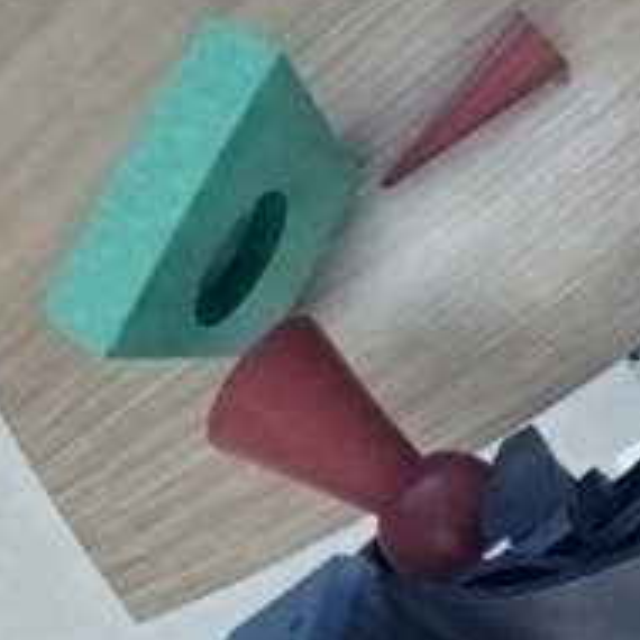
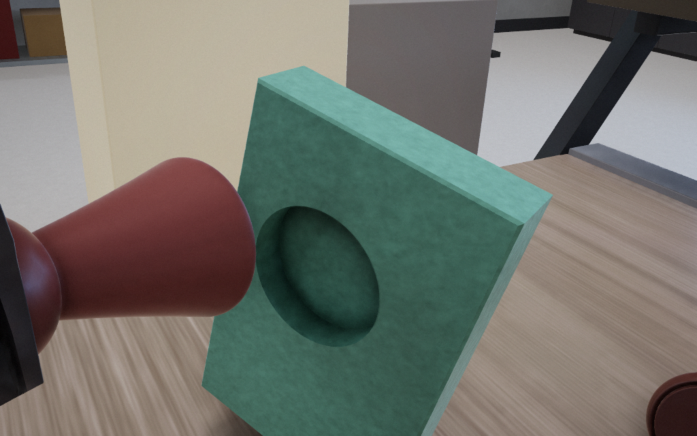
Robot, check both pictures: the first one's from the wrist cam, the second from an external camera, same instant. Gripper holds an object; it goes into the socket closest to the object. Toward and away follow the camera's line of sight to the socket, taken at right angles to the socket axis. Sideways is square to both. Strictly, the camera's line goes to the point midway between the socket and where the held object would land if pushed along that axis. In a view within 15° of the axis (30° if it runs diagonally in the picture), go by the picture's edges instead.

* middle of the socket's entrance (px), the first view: (243, 259)
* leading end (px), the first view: (258, 379)
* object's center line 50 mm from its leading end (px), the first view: (434, 505)
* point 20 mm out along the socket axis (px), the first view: (309, 299)
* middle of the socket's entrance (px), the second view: (313, 278)
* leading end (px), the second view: (199, 236)
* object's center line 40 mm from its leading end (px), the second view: (44, 284)
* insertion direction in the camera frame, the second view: [0.55, -0.34, 0.76]
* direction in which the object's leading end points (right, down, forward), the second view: [0.55, -0.21, 0.81]
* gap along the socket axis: 21 mm
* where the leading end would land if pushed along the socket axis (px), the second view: (258, 206)
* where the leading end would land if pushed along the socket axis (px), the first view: (186, 332)

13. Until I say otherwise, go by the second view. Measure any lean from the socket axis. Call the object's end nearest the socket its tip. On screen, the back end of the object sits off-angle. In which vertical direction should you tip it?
Down

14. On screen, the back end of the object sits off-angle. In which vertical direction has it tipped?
Up

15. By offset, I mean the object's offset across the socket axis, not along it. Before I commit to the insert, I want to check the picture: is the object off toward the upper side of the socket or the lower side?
It's off toward the upper side in the picture.

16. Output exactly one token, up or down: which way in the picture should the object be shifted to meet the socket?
down

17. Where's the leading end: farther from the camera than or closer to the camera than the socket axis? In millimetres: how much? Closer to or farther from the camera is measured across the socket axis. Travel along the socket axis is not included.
farther, 4 mm

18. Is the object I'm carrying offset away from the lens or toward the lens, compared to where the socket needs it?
It's offset away from the lens.

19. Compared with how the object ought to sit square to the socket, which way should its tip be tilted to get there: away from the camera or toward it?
Toward it

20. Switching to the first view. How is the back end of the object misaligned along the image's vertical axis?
Tilted down

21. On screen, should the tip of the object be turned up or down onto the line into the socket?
down
